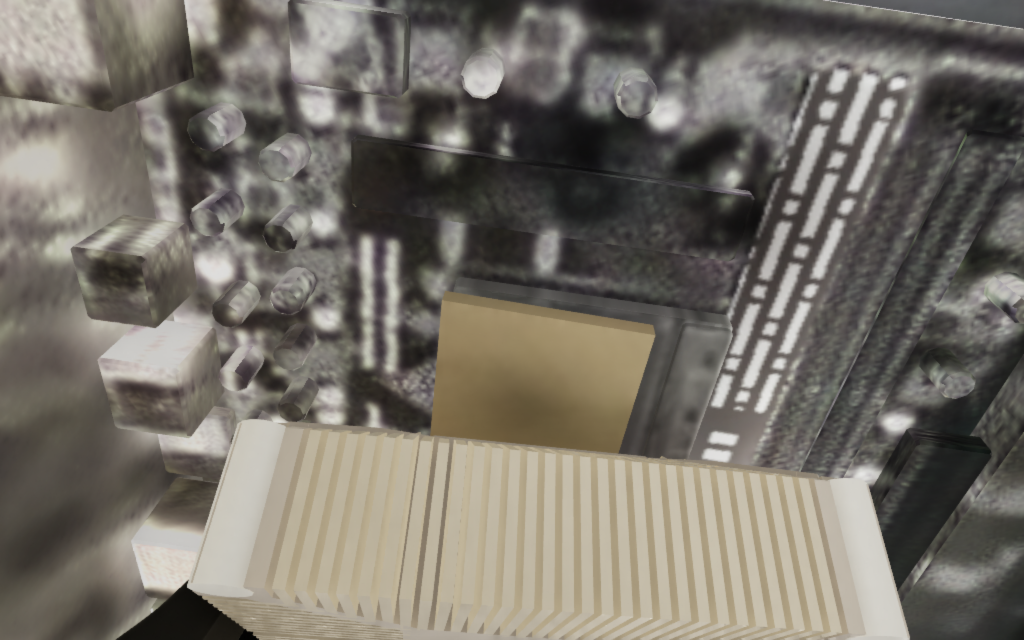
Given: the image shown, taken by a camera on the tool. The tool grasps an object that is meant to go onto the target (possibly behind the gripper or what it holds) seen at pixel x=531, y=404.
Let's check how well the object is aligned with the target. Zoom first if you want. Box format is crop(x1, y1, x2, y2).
crop(320, 50, 910, 640)
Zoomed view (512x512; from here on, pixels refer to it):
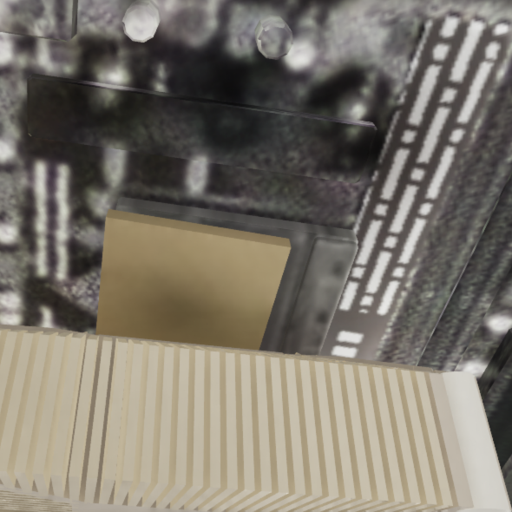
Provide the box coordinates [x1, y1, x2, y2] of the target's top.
[91, 216, 292, 384]
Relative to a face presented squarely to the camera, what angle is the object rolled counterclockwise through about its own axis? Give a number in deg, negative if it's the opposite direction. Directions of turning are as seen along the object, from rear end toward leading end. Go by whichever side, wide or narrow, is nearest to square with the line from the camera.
-8
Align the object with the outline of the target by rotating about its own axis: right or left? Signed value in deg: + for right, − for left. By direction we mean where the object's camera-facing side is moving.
-1
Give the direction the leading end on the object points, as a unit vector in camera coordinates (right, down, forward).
[0.05, -0.83, 0.56]
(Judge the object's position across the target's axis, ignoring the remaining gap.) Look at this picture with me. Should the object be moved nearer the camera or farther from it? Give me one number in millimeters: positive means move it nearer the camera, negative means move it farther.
-1 mm
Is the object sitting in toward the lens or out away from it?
in
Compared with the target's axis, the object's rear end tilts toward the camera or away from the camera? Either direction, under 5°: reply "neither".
away
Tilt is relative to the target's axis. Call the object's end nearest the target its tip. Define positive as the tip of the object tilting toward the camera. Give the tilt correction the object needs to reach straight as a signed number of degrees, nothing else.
-25
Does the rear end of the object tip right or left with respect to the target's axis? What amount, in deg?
2° right
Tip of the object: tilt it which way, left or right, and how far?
2° to the right
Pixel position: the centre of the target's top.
[183, 307]
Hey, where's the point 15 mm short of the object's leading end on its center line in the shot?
[175, 454]
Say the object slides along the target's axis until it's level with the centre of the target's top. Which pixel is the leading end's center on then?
[183, 304]
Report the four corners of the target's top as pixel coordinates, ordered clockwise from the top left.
[105, 216], [292, 245], [249, 384], [91, 359]
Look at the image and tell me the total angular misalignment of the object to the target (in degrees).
25
